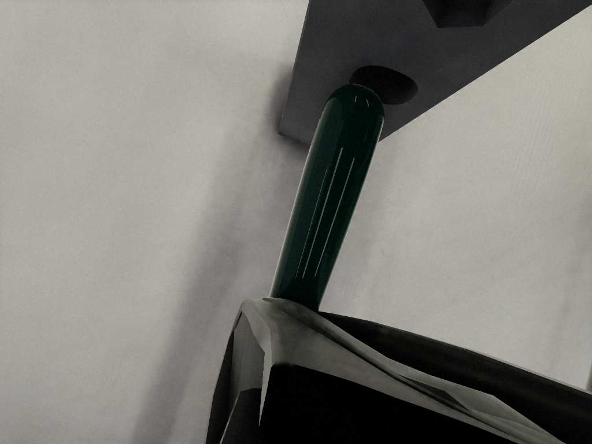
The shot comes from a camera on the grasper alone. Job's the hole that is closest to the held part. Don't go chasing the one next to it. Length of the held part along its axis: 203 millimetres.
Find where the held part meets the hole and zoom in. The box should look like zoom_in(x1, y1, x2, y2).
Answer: zoom_in(150, 40, 510, 400)
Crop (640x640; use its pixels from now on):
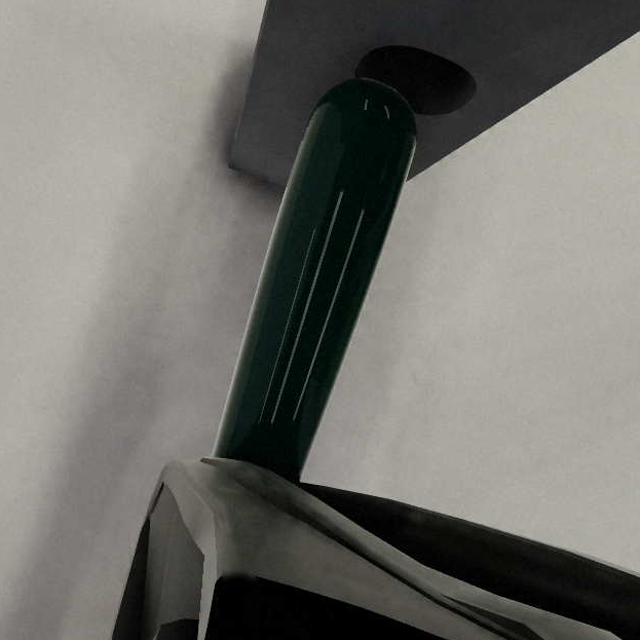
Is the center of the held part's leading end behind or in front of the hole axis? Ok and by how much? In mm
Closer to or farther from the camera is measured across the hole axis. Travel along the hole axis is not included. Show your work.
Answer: Leading end at (376, 87), hole at (413, 83)
Gap along the axis ≈ 2.7 mm
Pushed straight in, it lands at (381, 68)
Its miss has a component of 9.1 px toward the viewer
Scale that way ≈ 4.57 px/mm
Offset = 9.1 / 4.57 = 2.0 mm
Final answer: 2.0 mm in front
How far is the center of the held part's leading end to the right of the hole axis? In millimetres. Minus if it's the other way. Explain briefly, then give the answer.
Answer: Leading end at (376, 87), hole at (413, 83)
Gap along the axis ≈ 2.7 mm
Pushed straight in, it lands at (381, 68)
Its miss has a component of 35.2 px to the left
Scale that way ≈ 7.18 px/mm
Offset = 35.2 / 7.18 = 4.9 mm
Final answer: -4.9
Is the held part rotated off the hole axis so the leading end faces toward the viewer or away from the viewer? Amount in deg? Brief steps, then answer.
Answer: If it were straight, the held part would be seen about 58° from end-on
It's seen about 61° from end-on
Its back end leans 61 - 58 = 3° away from the viewer, so its leading end points toward the viewer
Final answer: 3° toward
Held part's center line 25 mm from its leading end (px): (321, 257)
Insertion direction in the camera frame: [0.27, -0.96, 0.04]
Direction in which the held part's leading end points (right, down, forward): [0.30, -0.95, -0.02]
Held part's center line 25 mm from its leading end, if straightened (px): (329, 258)
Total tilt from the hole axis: 4°
